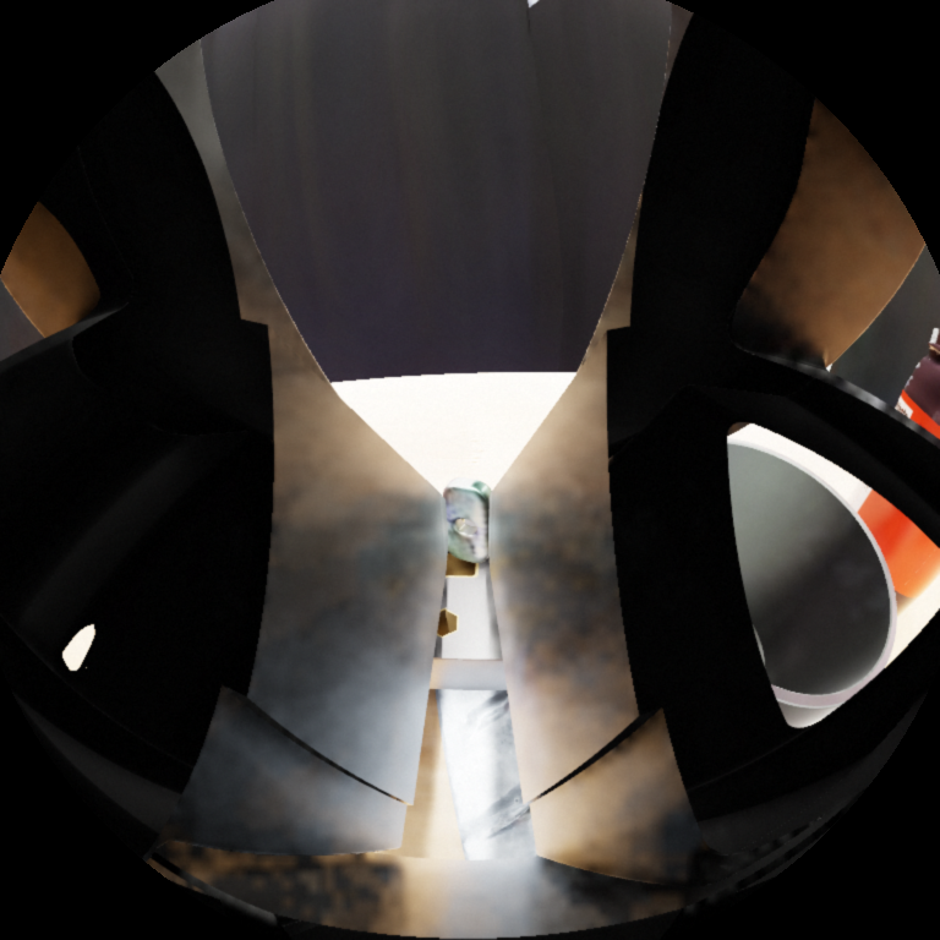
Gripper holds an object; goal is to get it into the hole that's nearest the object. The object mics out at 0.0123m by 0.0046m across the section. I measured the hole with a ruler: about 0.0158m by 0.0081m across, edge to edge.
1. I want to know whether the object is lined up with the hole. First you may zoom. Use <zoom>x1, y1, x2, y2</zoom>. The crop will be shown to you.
<zoom>370, 420, 550, 600</zoom>
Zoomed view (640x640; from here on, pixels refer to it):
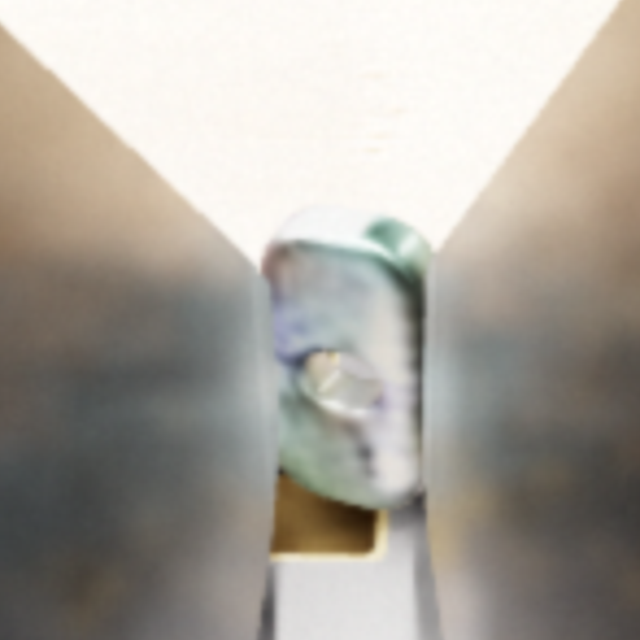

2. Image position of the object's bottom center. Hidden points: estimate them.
(355, 487)

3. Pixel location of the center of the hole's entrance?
(281, 514)

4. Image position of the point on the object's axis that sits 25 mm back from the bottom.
(347, 229)

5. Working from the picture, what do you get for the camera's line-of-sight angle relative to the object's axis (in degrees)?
45°

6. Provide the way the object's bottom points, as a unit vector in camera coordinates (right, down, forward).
[0.02, 0.86, 0.51]

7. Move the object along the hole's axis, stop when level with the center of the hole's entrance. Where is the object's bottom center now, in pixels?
(356, 502)

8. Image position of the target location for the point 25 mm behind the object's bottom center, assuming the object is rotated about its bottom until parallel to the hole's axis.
(340, 262)

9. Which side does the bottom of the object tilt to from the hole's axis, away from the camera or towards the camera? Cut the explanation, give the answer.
towards

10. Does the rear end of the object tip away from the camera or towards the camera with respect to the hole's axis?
away

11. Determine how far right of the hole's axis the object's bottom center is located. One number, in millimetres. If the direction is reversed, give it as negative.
6.3

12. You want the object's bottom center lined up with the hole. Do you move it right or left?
left

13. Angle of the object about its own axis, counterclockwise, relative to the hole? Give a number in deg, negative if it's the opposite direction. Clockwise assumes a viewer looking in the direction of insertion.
-19
